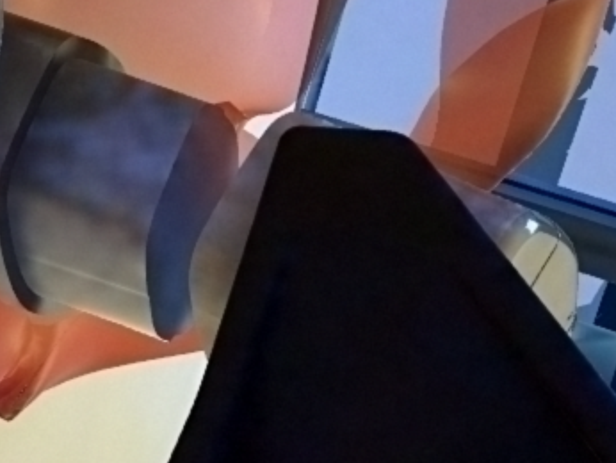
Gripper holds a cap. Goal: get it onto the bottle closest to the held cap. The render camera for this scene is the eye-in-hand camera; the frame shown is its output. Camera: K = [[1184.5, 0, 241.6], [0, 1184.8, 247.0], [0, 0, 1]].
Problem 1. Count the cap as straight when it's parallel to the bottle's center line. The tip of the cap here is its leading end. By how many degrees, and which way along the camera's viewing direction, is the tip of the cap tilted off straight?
17° away from the camera
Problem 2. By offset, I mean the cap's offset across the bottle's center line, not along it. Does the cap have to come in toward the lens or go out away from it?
out
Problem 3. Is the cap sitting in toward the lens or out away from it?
in
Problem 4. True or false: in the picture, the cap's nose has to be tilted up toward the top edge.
False
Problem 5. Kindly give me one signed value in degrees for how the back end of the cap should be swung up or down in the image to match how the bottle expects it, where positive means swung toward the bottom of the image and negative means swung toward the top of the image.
-6°
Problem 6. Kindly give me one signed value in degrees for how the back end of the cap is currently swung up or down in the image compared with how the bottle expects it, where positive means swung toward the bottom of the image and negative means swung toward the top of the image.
+6°
